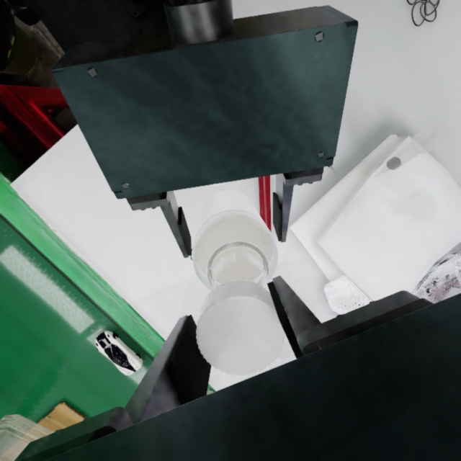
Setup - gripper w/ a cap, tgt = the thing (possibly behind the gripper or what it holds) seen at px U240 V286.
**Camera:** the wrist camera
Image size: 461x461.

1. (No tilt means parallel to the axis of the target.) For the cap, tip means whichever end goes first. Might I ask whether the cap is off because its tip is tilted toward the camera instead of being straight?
No
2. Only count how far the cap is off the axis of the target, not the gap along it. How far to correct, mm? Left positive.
-3.2 mm
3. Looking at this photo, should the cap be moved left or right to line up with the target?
It should be moved right.
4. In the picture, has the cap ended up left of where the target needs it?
Yes
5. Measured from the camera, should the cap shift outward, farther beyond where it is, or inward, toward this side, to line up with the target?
Inward
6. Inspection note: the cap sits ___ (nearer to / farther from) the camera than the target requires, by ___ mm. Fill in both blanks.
Farther from, 1.4 mm
